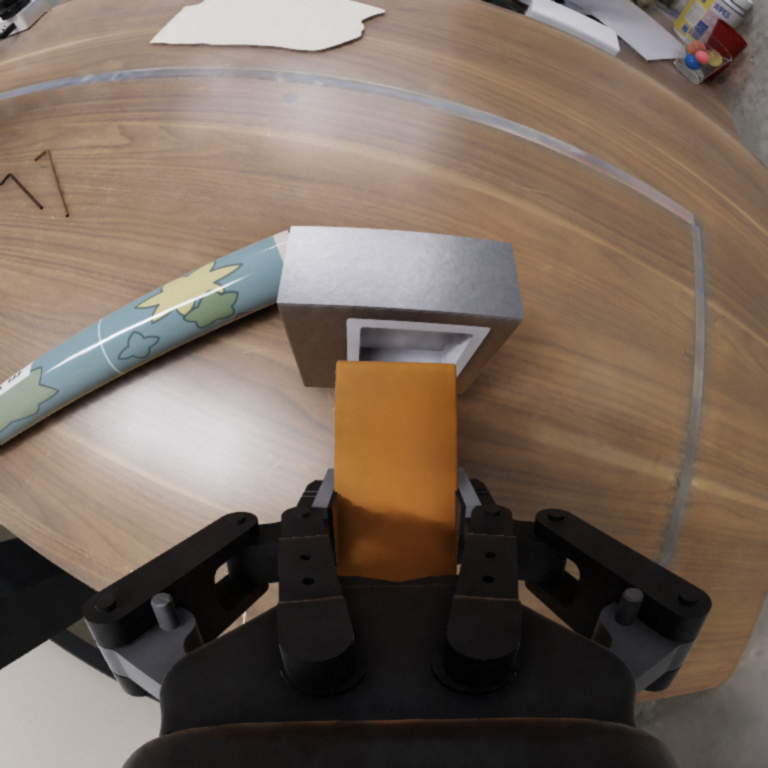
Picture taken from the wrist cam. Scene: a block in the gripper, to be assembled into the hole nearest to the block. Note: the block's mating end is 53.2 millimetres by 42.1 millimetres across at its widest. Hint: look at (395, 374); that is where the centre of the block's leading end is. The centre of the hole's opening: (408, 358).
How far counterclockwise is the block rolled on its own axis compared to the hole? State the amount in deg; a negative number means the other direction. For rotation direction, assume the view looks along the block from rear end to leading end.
6
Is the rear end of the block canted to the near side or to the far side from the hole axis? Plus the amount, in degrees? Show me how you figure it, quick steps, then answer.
If it were straight, the block would be seen about 69° from end-on
It's seen about 79° from end-on
Its rear end leans 79 - 69 = 10° to the far side, so its leading end points to the near side
So: far side, 10°
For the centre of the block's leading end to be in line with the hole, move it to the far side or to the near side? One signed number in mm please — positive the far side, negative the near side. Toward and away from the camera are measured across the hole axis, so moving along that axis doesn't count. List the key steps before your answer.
Leading end at (395, 374), hole at (408, 358)
Gap along the axis ≈ 15.6 mm
Pushed straight in, it lands at (396, 340)
Its miss has a component of 17.5 px to the near side
Scale that way ≈ 0.93 px/mm
Offset = 17.5 / 0.93 = 18.8 mm
So: 18.8
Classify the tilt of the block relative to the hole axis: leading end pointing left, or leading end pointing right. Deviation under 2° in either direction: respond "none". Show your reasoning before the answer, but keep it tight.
Leading end at (395, 374)
50 mm back along its center line: (392, 498)
If it were straight, that would be at (393, 499)
The difference has a component of 2.1 px left
At about 2.59 px/mm, that's 2.1 / 2.59 = 0.8 mm
Its rear end leans asin(0.8 / 50) = 1° that way, so its leading end points right
So: none
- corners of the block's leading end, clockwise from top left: (335, 358), (456, 362), (439, 386), (351, 384)
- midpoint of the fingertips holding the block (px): (395, 496)
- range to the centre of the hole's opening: 18.4 cm
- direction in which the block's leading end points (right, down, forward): [0.03, -0.99, 0.17]
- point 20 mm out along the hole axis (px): (408, 399)
